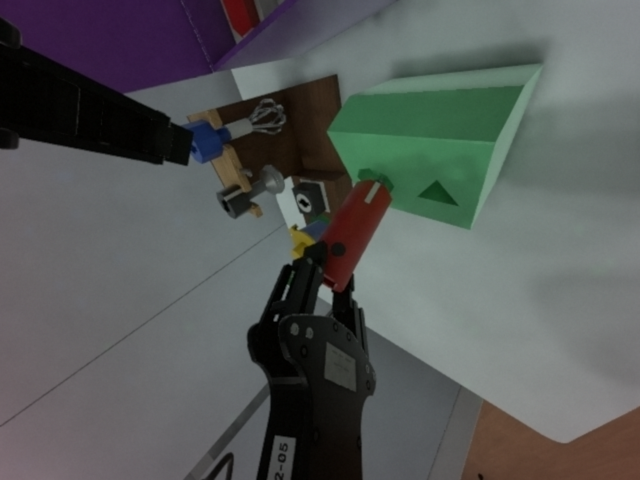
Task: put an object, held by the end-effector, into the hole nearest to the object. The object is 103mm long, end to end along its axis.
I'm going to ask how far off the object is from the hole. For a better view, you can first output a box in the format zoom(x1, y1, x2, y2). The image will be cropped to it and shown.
zoom(260, 120, 430, 290)
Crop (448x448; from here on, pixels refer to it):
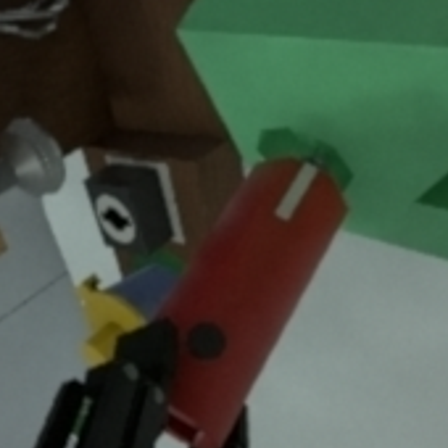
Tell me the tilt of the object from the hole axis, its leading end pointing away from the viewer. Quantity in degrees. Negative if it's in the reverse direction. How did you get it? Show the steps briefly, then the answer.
If it were straight, the object would be seen about 62° from end-on
It's seen about 49° from end-on
Its rear end leans 62 - 49 = 13° toward the viewer, so its leading end points away from the viewer
Answer: +13
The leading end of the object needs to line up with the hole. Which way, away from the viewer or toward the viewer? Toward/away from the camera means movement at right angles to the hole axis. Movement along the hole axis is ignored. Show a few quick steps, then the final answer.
Leading end at [314, 166], hole at [303, 162]
Gap along the axis ≈ 2.3 mm
Pushed straight in, it lands at [318, 161]
Its miss has a component of 8.0 px toward the viewer
Scale that way ≈ 1.42 px/mm
Offset = 8.0 / 1.42 = 5.6 mm
Answer: away
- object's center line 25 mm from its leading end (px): [283, 218]
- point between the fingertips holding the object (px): [185, 372]
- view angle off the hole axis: 62°
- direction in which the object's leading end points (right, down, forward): [0.51, -0.78, 0.35]
